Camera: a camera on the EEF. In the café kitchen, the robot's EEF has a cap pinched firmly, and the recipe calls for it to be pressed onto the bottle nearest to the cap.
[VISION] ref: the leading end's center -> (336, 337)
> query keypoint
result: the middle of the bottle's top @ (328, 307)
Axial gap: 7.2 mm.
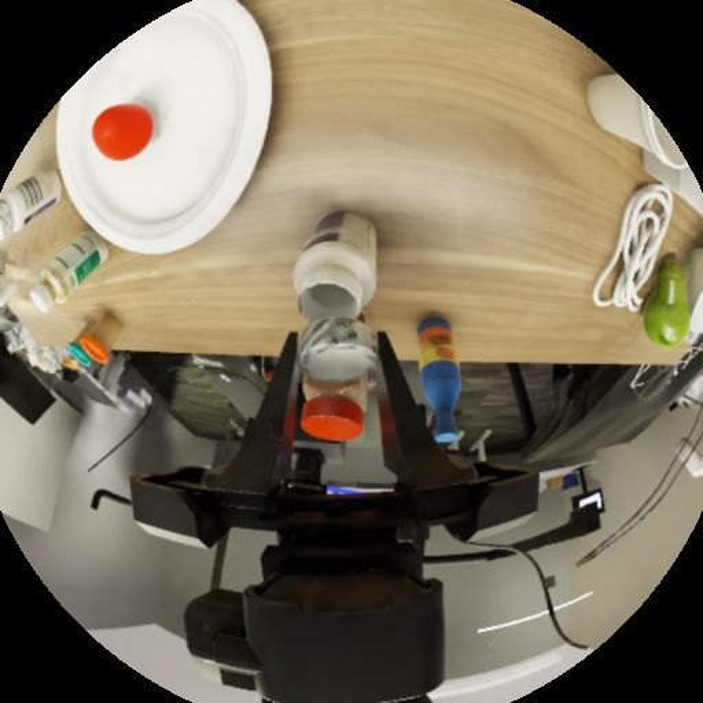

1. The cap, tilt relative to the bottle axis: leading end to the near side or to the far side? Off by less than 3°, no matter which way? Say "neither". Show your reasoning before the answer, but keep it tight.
If it were straight, the cap would be seen about 47° from end-on
It's seen about 57° from end-on
Its back end leans 57 - 47 = 10° to the far side, so its leading end points to the near side
Answer: near side

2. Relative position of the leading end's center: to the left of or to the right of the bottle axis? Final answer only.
right

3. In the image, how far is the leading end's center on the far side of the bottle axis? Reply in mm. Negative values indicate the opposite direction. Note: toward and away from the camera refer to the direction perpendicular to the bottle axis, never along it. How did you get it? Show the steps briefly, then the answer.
Leading end at (336, 337), bottle at (328, 307)
Gap along the axis ≈ 7.2 mm
Pushed straight on, it lands at (338, 327)
Its miss has a component of 18.7 px to the far side
Scale that way ≈ 1.46 px/mm
Offset = 18.7 / 1.46 = 12.8 mm
Answer: 12.8

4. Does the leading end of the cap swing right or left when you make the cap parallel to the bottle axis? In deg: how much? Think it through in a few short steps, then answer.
Leading end at (336, 337)
10 mm back along its center line: (337, 355)
If it were straight, that would be at (334, 352)
The difference has a component of 3.2 px right
At about 2.08 px/mm, that's 3.2 / 2.08 = 1.5 mm
Its back end leans asin(1.5 / 10) = 9° that way, so its leading end points left
Answer: 9° right

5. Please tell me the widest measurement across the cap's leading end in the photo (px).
75

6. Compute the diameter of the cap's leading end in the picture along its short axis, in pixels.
42

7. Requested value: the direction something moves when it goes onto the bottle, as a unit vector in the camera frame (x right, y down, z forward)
[0.07, -0.75, 0.65]

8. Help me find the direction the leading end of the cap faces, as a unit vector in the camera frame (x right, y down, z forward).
[-0.05, -0.87, 0.50]
